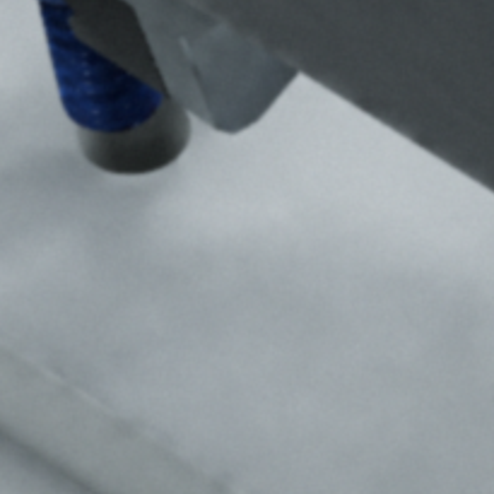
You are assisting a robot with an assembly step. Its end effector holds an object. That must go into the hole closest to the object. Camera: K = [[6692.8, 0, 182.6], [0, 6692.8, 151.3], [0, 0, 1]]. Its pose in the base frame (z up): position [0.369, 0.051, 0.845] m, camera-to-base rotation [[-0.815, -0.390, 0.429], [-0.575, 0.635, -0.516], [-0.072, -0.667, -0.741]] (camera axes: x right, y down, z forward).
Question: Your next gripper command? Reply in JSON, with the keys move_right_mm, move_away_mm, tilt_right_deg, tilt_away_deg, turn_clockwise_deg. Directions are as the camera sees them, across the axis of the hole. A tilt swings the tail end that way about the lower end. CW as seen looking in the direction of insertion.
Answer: {"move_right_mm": 1.3, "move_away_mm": 1.8, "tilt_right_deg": 3, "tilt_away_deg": 7, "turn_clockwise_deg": 0}
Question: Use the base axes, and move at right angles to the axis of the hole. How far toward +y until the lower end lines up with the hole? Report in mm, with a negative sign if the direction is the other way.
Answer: -2.2
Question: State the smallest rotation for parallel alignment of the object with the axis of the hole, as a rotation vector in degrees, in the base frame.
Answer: [7, 2, 0]
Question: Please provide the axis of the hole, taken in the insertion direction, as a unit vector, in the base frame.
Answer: [0.00, 0.00, -1.00]
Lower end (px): (113, 94)
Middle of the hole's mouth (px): (133, 130)
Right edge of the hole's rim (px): (189, 124)
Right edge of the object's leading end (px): (165, 86)
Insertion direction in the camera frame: [0.07, 0.67, 0.74]
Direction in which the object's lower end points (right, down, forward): [0.11, 0.56, 0.82]
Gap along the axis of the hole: 6.4 mm
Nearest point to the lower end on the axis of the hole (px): (127, 76)
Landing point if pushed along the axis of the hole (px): (119, 148)
